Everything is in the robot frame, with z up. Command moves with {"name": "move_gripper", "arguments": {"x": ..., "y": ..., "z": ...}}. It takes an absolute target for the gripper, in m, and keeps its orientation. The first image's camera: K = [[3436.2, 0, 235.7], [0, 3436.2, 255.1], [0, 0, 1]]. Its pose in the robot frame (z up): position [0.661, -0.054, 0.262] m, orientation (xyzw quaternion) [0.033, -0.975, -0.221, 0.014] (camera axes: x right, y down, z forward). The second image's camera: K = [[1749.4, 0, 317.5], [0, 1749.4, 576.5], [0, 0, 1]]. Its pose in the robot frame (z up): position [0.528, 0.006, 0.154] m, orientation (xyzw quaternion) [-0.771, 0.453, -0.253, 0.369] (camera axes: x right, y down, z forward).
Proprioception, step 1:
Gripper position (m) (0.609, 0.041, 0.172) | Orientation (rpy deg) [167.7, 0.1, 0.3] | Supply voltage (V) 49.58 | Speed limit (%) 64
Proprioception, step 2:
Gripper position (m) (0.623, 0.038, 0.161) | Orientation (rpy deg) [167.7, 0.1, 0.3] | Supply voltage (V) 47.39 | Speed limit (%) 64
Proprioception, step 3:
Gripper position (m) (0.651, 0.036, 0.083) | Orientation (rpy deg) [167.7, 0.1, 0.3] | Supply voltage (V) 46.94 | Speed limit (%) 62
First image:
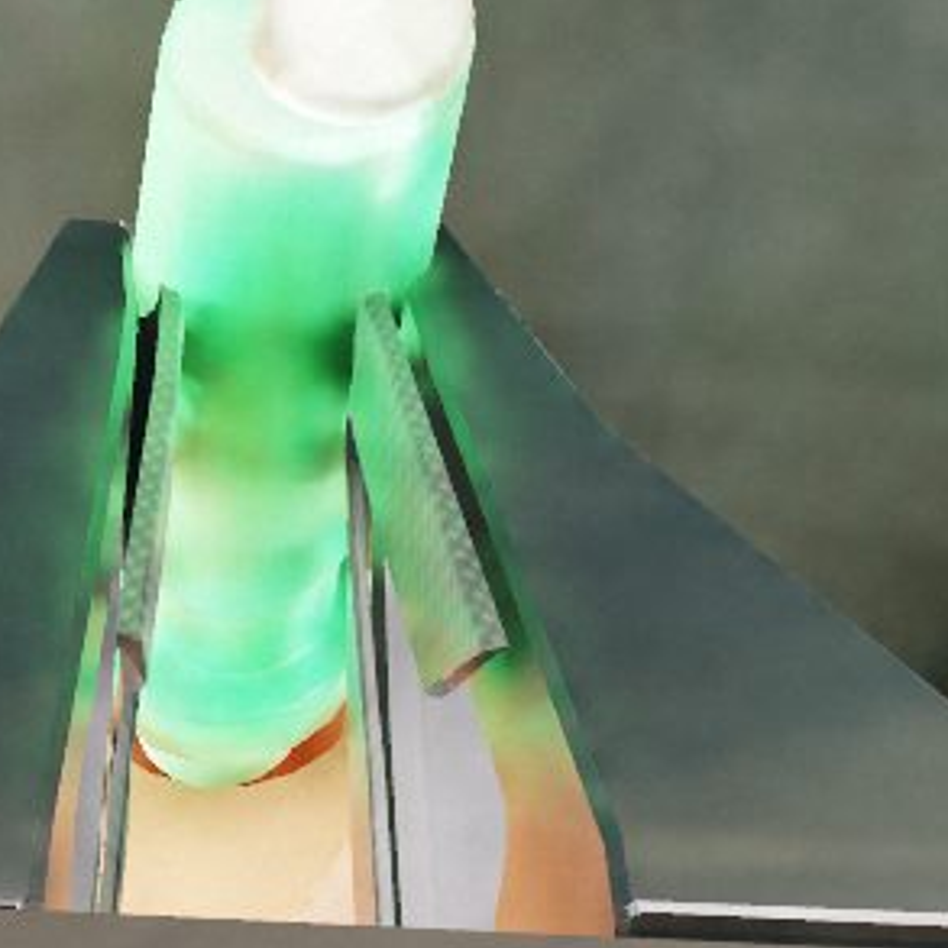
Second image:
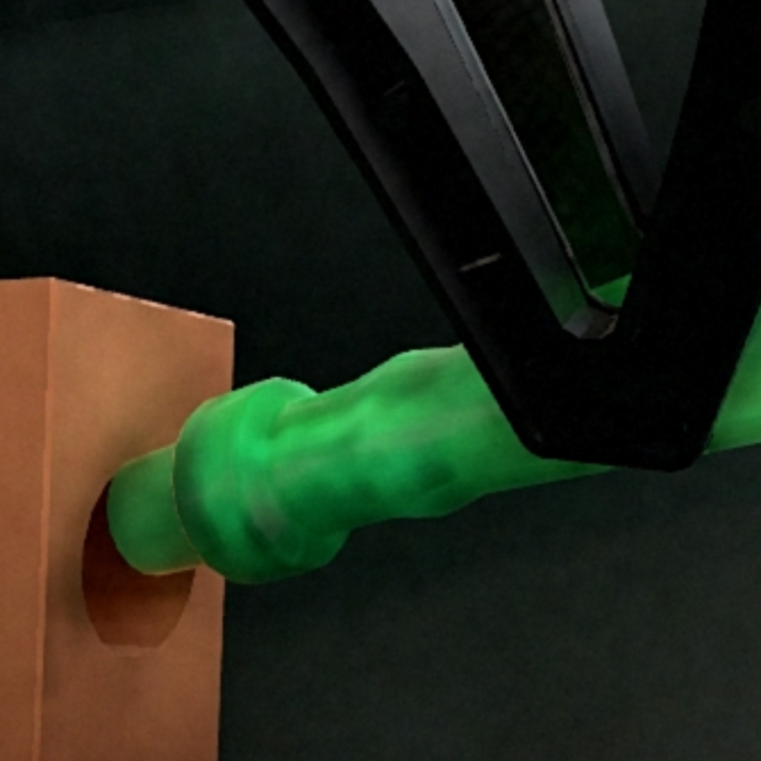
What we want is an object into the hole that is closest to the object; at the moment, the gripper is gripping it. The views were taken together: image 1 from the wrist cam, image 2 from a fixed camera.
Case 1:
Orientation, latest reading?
[167.7, 0.1, 0.3]
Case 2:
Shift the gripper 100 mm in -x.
{"name": "move_gripper", "arguments": {"x": 0.551, "y": 0.036, "z": 0.083}}
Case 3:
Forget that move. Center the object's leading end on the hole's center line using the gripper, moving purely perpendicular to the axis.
{"name": "move_gripper", "arguments": {"x": 0.651, "y": 0.035, "z": 0.079}}
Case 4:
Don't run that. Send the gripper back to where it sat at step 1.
{"name": "move_gripper", "arguments": {"x": 0.609, "y": 0.041, "z": 0.172}}
